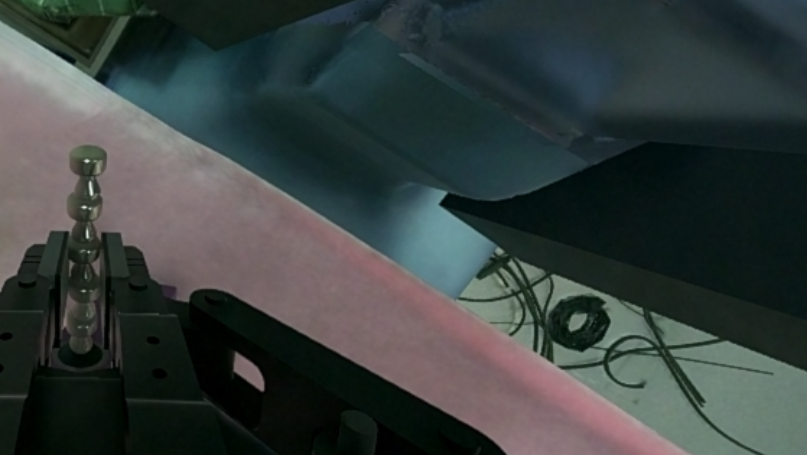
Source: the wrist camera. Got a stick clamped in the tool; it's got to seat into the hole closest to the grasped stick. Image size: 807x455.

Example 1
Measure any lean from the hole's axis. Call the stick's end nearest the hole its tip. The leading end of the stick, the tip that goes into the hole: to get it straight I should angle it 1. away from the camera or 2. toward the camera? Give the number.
2
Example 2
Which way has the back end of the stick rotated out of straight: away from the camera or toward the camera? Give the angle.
Toward the camera, 17°
